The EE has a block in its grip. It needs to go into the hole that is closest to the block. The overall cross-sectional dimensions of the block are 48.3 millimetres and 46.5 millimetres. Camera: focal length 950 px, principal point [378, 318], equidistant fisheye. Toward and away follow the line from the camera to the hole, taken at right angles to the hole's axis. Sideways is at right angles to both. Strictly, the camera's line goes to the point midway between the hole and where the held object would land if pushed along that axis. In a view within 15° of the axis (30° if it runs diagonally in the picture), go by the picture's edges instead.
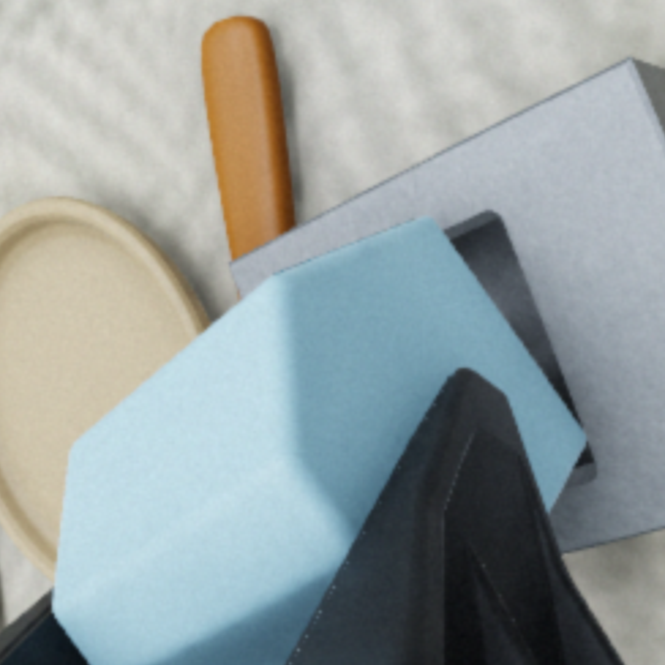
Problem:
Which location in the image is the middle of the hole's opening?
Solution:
[436, 384]
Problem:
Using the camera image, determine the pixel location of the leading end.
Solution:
[412, 393]
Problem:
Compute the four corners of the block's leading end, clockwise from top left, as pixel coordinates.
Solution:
[251, 350], [430, 210], [592, 439], [395, 553]
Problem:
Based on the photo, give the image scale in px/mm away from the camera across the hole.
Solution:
4.6
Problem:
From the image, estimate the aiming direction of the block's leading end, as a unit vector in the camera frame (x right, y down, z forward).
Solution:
[0.38, -0.23, 0.89]
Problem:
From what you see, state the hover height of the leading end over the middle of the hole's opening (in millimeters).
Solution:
8.3
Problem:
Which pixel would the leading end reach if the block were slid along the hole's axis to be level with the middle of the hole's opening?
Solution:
[434, 383]
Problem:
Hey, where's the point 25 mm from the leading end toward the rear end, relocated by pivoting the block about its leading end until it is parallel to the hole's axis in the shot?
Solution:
[333, 427]
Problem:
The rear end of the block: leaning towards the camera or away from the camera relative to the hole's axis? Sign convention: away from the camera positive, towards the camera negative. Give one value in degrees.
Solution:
-6
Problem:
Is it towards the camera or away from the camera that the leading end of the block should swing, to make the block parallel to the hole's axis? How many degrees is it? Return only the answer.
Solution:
6° towards
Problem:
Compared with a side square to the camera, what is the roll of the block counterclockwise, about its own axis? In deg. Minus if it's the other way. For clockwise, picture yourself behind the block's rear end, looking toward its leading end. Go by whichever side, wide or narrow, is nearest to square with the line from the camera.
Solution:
-6
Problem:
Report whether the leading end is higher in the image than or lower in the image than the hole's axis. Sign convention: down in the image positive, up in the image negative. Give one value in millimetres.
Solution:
-0.3
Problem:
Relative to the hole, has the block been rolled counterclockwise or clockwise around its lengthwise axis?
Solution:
Counterclockwise
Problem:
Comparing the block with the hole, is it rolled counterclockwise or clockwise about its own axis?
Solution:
Counterclockwise
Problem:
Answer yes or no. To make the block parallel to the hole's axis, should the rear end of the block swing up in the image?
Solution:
Yes
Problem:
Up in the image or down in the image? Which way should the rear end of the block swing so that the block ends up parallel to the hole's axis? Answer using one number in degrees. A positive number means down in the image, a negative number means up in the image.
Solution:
-8
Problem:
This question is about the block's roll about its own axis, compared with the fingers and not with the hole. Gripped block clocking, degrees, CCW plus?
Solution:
+13°
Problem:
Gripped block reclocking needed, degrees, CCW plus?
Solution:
-13°
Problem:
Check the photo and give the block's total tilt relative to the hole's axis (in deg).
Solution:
10
